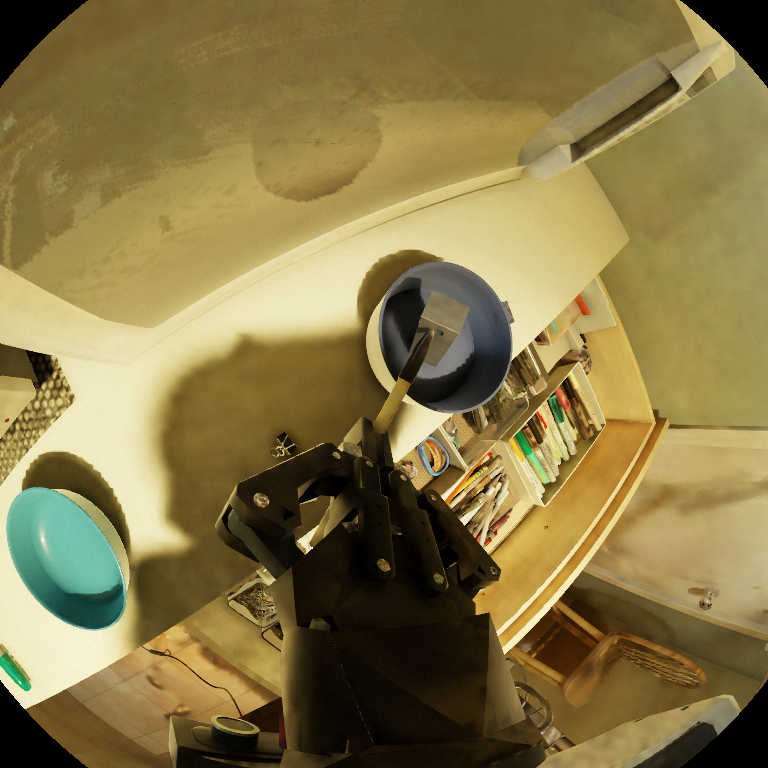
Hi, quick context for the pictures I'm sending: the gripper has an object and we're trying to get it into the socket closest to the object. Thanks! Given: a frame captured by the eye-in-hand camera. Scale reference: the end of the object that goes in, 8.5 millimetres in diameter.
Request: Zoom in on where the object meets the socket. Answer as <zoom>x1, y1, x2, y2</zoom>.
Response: <zoom>370, 300, 470, 400</zoom>
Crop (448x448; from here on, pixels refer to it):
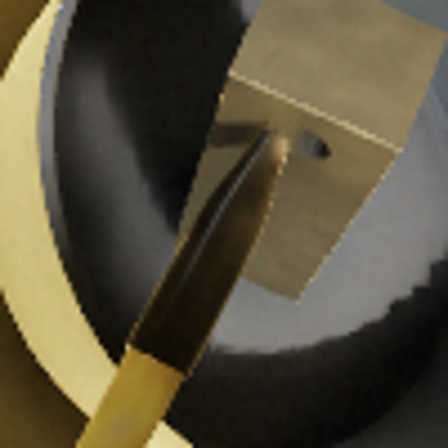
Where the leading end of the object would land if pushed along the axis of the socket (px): [280, 126]
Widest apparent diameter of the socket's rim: 69 px
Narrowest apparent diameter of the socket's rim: 26 px
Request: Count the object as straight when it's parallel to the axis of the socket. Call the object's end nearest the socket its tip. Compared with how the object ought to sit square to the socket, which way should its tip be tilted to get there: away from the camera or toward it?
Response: Away from the camera
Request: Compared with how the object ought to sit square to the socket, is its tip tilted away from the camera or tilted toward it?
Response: Toward it
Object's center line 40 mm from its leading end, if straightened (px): [153, 408]
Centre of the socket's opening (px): [298, 140]
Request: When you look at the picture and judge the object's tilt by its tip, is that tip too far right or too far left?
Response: The tip is too far right.
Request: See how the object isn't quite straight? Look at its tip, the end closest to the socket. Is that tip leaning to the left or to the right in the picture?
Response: Right
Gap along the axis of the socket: 1.5 mm
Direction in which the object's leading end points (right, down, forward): [0.47, -0.88, 0.07]
